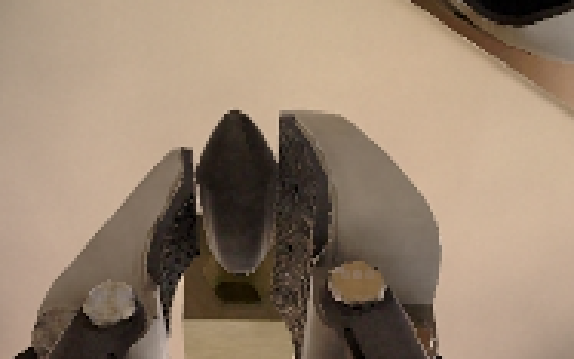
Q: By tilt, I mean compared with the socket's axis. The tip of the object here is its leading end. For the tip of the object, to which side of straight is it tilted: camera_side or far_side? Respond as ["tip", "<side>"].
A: ["tip", "camera_side"]
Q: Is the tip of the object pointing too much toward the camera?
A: Yes
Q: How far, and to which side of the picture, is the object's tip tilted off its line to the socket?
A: 5.7° to the right
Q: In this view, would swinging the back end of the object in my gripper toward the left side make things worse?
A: Yes
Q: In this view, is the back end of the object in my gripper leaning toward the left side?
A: Yes
